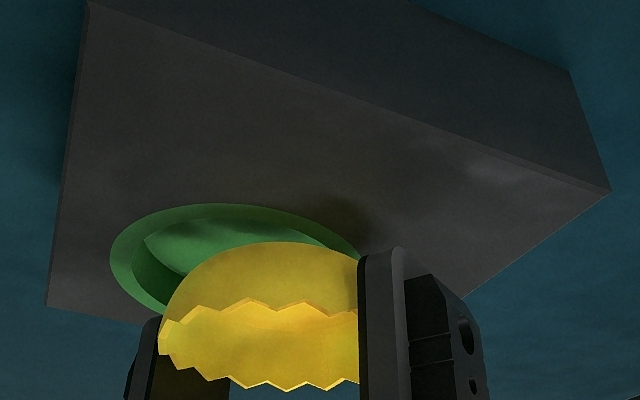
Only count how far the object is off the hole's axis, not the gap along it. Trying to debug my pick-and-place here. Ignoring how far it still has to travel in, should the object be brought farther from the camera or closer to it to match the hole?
Farther
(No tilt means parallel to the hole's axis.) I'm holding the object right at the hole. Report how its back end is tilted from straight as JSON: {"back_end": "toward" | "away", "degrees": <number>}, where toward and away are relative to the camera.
{"back_end": "away", "degrees": 4}
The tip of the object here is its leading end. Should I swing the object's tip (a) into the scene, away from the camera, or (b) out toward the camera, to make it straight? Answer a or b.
a
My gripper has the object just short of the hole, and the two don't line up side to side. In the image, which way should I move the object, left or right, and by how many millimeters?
Left, 10.1 mm
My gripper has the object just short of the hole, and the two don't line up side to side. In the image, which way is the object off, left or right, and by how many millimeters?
Right, 10.1 mm
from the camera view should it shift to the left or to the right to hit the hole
to the left
